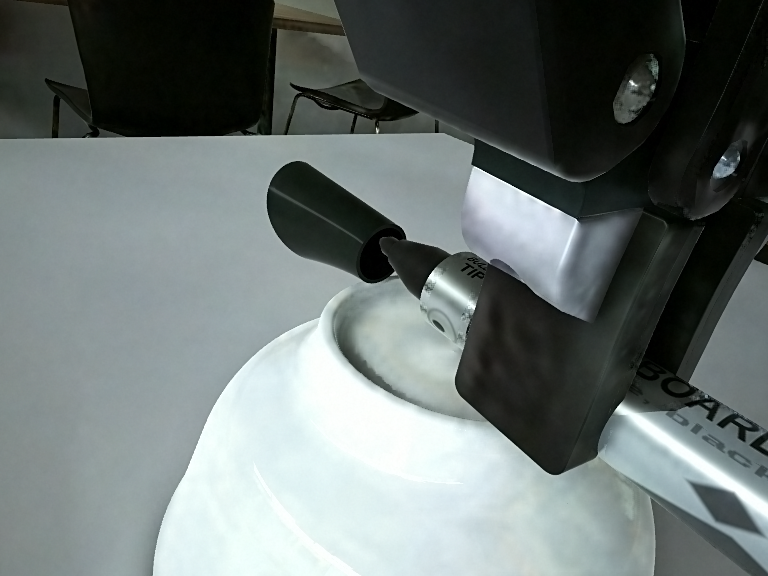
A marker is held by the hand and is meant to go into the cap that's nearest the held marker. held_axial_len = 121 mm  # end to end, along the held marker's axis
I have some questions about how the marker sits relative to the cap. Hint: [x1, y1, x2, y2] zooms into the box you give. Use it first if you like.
[260, 100, 460, 300]
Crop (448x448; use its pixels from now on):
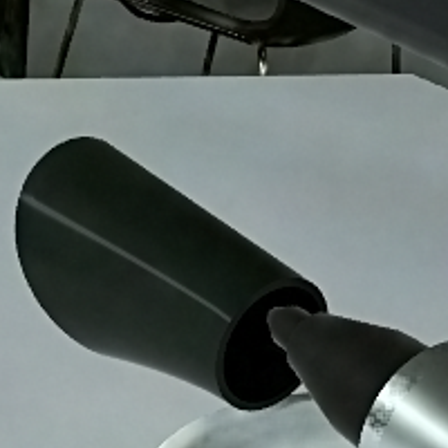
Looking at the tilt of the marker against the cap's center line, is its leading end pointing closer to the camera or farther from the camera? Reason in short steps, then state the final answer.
If it were straight, the marker would be seen about 49° from end-on
It's seen about 43° from end-on
Its rear end leans 49 - 43 = 6° closer to the camera, so its leading end points farther from the camera
So: Farther
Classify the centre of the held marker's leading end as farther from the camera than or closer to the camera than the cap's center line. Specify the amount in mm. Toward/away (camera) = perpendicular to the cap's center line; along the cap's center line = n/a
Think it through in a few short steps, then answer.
Leading end at (272, 314), cap at (273, 345)
Gap along the axis ≈ 7.0 mm
Pushed straight in, it lands at (226, 285)
Its miss has a component of 72.0 px closer to the camera
Scale that way ≈ 6.56 px/mm
Offset = 72.0 / 6.56 = 11.0 mm
So: Closer, 11.0 mm
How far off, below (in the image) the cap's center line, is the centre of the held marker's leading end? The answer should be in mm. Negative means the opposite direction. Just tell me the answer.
-2.5
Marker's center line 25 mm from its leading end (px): (442, 431)
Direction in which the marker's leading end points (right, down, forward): [-0.56, -0.44, 0.70]
